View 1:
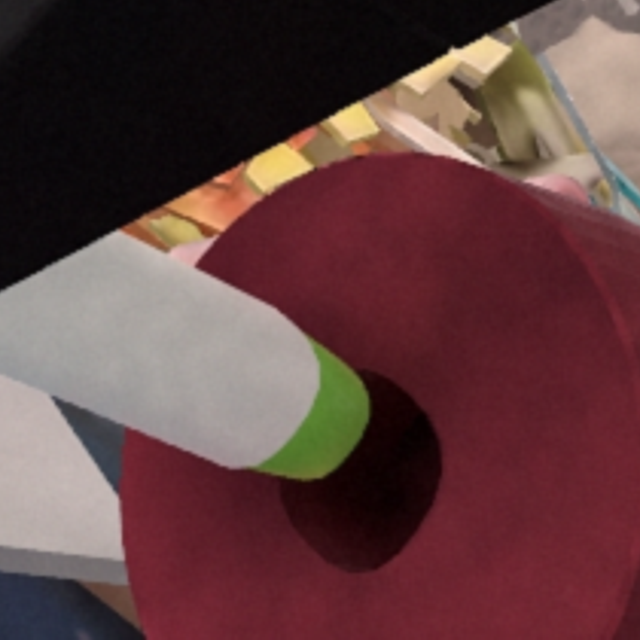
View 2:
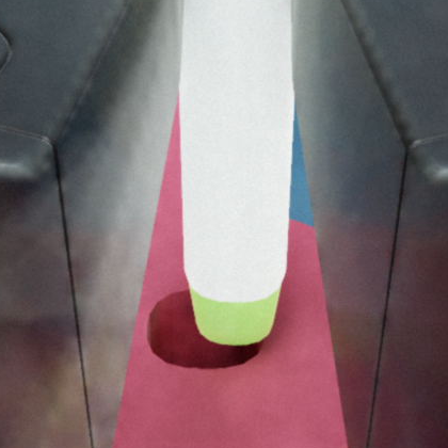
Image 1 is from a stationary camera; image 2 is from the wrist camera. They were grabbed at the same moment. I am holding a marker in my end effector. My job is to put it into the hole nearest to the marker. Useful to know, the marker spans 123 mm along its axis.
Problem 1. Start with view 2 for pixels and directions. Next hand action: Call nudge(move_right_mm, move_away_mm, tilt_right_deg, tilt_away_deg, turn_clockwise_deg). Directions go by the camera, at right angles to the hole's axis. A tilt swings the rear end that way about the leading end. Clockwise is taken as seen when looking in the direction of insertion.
nudge(-3.4, 1.9, 0, 9, 0)
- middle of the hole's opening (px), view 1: [358, 470]
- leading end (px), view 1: [320, 418]
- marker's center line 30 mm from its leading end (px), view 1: [84, 311]
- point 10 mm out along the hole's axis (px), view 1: [276, 456]
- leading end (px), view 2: [234, 319]
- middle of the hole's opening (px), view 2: [206, 327]
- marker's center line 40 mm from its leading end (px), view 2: [237, 56]
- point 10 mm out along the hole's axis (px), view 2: [205, 263]
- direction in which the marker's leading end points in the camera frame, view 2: [0.02, 0.69, 0.72]
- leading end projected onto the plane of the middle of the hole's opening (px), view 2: [234, 338]
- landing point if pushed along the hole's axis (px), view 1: [343, 423]
